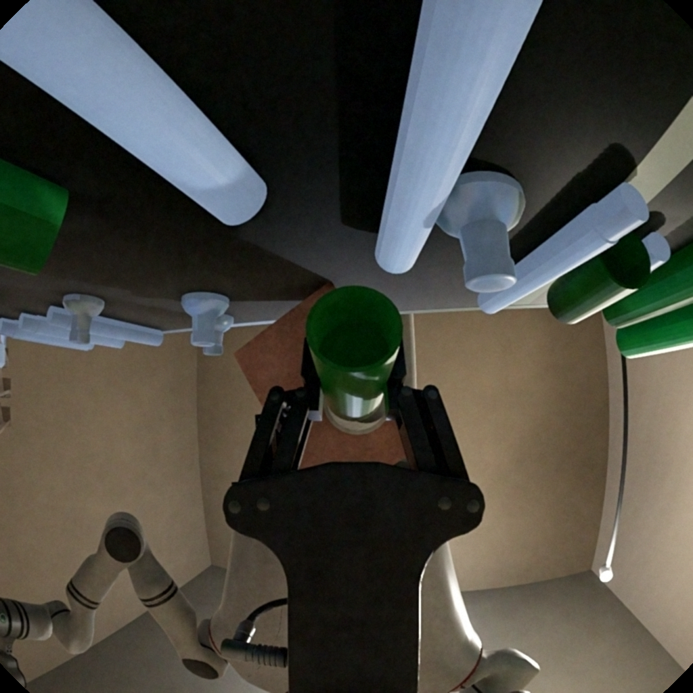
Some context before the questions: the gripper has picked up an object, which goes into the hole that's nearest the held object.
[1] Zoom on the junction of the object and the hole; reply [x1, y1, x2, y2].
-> [230, 270, 460, 500]
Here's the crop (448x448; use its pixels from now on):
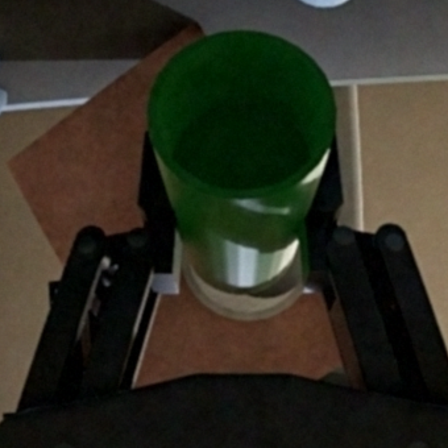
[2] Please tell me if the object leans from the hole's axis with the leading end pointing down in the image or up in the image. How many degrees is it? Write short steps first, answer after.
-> Leading end at (240, 240)
50 mm back along its center line: (241, 174)
If it were straight, that would be at (196, 244)
The difference has a component of 70.3 px up in the image
At about 5.04 px/mm, that's 70.3 / 5.04 = 13.9 mm
Its rear end leans asin(13.9 / 50) = 16° that way, so its leading end points down in the image
Answer: 16 deg down
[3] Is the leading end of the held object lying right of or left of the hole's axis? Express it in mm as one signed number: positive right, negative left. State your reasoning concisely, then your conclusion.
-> Leading end at (240, 240), hole at (246, 252)
Gap along the axis ≈ 8.4 mm
Pushed straight in, it lands at (245, 240)
Its miss has a component of 1.1 px left
Scale that way ≈ 3.43 px/mm
Offset = 1.1 / 3.43 = 0.3 mm
Answer: -0.3
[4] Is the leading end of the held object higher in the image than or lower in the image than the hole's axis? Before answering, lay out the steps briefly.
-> Leading end at (240, 240), hole at (246, 252)
Gap along the axis ≈ 8.4 mm
Pushed straight in, it lands at (245, 240)
Its miss has a component of 12.0 px up in the image
Scale that way ≈ 3.46 px/mm
Offset = 12.0 / 3.46 = 3.5 mm
Answer: higher
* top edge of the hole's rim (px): (246, 192)
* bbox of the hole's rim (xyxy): [188, 192, 306, 311]
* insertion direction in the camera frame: [0.19, 0.13, 0.97]
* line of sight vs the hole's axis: 10 deg
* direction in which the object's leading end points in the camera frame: [0.02, 0.40, 0.92]
